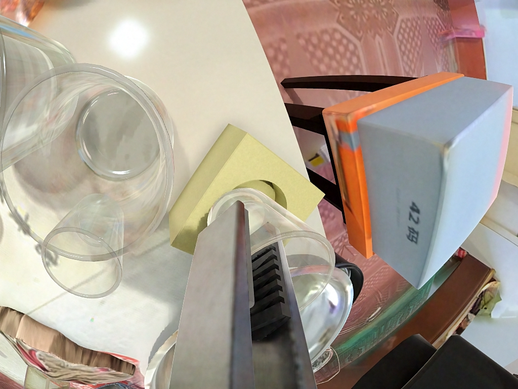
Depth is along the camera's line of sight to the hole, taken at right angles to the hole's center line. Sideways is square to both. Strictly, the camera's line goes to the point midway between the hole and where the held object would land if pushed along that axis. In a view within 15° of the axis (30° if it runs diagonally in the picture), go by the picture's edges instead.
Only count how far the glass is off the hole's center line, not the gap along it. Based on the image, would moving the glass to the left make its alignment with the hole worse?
Yes
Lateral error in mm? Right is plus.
-7.6 mm
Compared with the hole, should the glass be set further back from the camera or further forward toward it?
Further back
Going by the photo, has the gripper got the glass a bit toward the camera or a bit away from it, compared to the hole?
A bit toward the camera, 5.0 mm.
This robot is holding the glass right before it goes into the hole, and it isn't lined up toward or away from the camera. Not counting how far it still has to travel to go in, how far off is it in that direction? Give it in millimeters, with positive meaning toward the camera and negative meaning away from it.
+5.0 mm
